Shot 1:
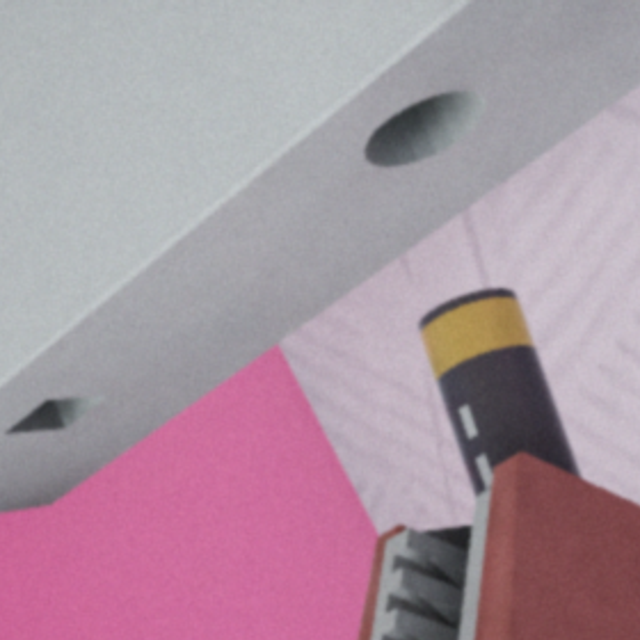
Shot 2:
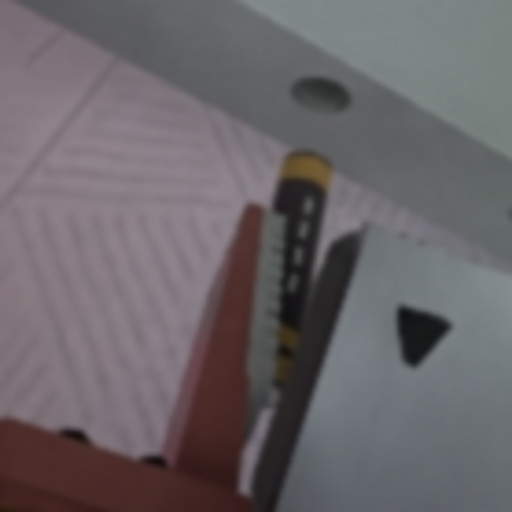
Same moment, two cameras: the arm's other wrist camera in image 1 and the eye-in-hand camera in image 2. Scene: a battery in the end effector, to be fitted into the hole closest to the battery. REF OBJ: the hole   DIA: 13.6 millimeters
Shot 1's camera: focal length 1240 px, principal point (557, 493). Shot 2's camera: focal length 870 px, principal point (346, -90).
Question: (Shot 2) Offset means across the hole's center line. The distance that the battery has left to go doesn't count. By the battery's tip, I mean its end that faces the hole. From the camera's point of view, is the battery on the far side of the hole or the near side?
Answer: The near side
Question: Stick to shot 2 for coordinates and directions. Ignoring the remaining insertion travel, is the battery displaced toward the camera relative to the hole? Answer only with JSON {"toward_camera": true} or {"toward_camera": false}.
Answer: {"toward_camera": true}
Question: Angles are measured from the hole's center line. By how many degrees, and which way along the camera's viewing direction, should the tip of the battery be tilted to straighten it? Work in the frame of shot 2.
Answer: 7° toward the camera
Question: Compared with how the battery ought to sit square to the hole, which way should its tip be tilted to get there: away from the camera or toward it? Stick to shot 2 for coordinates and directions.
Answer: Toward it
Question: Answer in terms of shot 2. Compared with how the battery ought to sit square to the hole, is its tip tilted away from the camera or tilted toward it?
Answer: Away from the camera
